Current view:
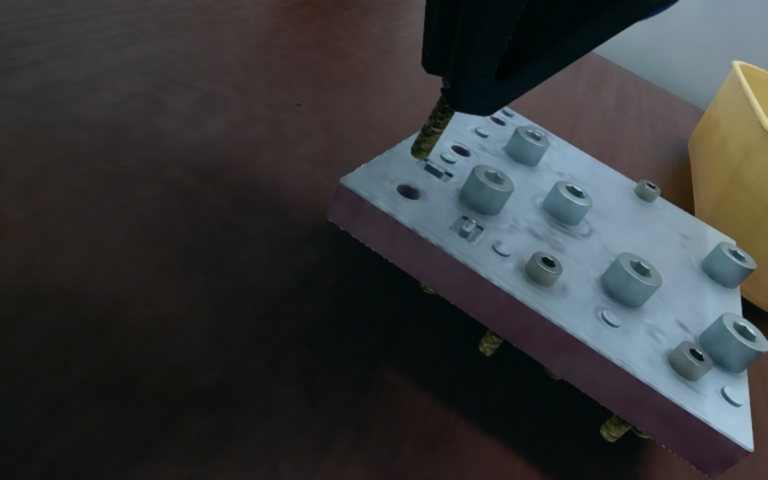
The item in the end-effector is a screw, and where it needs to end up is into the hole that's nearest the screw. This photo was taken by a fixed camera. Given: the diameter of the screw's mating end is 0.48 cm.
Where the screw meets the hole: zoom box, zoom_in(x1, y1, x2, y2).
zoom_in(340, 60, 520, 240)
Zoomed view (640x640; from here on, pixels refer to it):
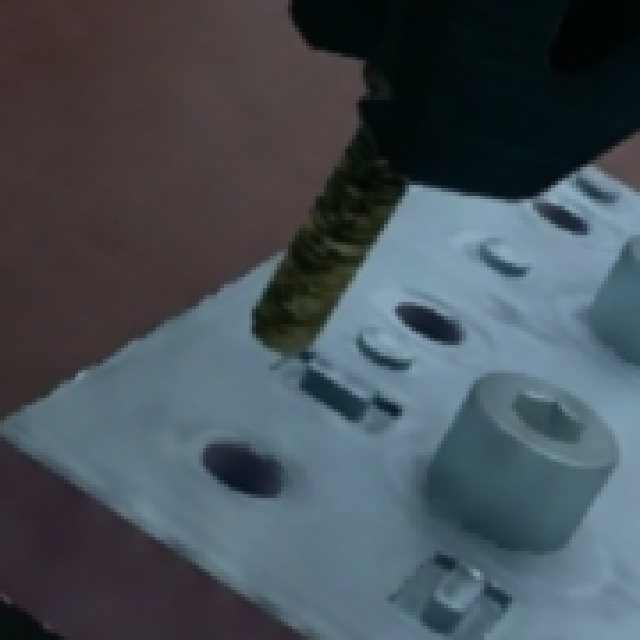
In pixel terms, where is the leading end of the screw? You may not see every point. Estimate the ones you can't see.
(275, 339)
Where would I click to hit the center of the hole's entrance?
(244, 467)
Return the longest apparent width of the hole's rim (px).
89 px
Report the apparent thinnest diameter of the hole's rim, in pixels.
44 px
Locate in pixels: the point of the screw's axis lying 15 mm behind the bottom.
(378, 165)
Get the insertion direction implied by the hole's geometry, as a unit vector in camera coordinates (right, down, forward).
[-0.36, 0.74, 0.57]
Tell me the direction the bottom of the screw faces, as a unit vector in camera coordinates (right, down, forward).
[-0.41, 0.66, 0.63]
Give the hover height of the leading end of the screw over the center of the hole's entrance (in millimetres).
11.2 mm
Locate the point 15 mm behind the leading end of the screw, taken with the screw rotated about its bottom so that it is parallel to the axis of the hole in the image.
(365, 151)
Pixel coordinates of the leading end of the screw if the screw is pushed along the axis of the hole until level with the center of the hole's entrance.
(214, 466)
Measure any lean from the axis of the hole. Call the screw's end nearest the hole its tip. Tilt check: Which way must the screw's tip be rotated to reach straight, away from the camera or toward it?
The tip must be rotated 4° toward the camera.
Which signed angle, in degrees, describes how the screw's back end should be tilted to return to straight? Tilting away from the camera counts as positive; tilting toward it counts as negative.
+4°
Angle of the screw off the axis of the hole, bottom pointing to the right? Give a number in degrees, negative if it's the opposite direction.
-4
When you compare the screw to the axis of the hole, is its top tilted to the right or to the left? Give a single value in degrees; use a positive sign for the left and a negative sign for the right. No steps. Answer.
-4
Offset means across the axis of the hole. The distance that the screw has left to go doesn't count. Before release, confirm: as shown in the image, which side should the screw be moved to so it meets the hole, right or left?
Right
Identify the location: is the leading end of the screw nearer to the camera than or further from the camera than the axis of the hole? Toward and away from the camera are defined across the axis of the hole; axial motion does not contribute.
nearer
